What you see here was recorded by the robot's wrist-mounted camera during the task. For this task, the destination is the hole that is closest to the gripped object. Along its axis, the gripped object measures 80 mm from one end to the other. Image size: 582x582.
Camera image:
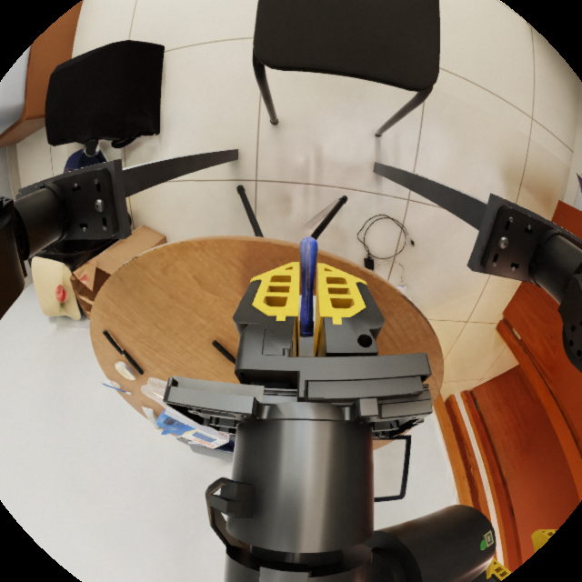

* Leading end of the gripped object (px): [305, 334]
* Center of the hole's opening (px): [305, 334]
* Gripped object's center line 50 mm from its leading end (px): [307, 280]
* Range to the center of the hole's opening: 19.2 cm
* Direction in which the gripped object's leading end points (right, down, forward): [0.01, 0.81, 0.58]
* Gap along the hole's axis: 0 mm
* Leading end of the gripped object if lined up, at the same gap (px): [305, 334]
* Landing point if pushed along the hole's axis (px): [305, 334]

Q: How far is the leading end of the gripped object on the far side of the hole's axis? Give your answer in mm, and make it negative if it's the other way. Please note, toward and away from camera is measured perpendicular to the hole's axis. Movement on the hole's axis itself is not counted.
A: 0

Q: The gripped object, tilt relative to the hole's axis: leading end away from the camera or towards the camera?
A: Away

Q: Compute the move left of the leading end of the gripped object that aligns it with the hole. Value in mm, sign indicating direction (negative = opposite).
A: 1

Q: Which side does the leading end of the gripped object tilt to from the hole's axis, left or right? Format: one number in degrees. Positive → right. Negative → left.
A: 0.3
